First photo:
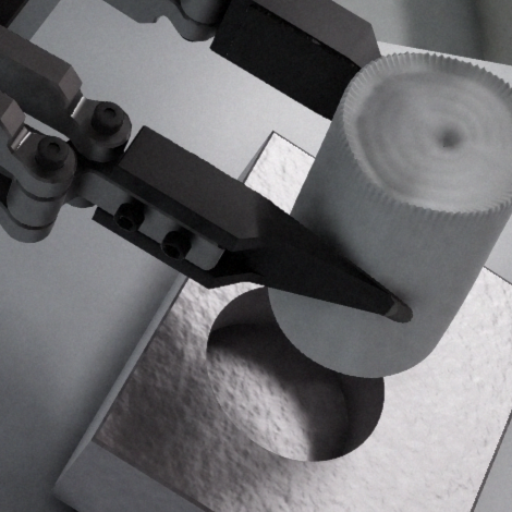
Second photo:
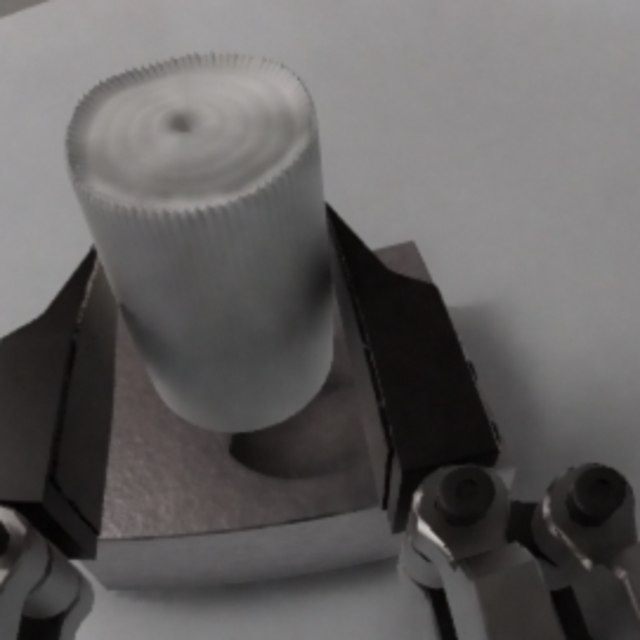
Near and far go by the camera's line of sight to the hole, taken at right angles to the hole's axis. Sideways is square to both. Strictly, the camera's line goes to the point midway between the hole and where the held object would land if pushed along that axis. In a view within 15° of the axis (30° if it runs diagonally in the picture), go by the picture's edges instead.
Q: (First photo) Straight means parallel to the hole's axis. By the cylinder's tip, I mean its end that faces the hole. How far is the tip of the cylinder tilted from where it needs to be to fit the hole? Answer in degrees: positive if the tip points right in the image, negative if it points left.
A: +9°
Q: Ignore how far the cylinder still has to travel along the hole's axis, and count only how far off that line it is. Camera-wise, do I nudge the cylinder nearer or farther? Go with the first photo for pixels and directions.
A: nearer
